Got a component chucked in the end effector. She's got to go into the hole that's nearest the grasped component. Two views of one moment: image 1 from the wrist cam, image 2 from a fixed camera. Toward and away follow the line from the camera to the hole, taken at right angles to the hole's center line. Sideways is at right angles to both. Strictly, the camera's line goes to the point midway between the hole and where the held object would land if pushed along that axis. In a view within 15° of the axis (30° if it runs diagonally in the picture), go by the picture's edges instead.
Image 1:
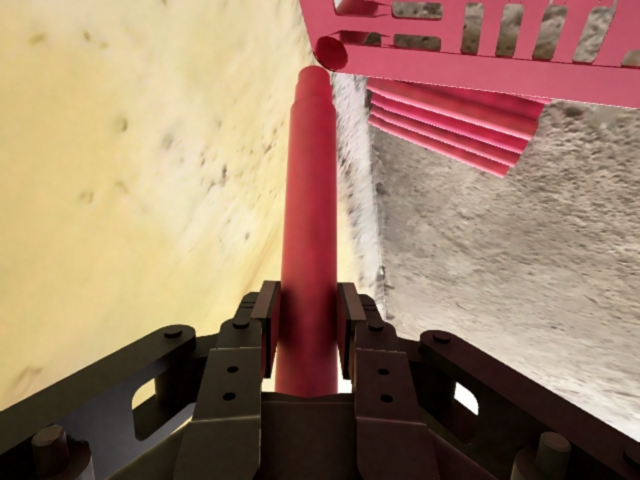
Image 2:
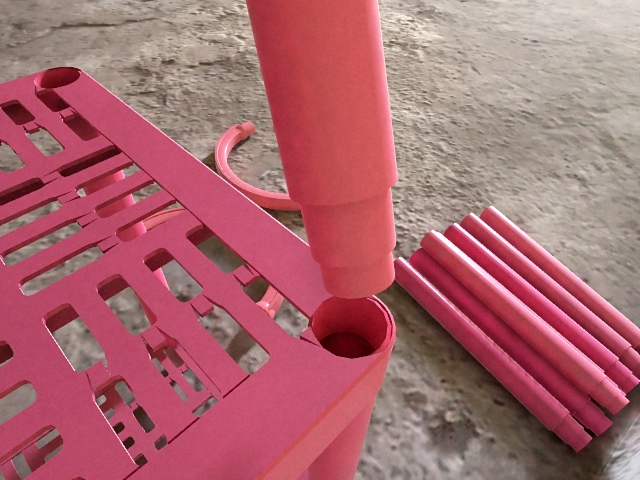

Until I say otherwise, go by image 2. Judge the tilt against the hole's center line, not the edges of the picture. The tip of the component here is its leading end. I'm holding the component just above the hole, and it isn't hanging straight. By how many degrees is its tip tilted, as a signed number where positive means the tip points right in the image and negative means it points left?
15°
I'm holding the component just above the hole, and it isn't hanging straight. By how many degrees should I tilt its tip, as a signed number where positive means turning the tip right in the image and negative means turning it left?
-15°
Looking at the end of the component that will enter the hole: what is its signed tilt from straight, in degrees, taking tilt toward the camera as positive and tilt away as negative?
21°
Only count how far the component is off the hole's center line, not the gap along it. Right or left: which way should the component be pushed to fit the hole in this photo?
It should be pushed to the left.
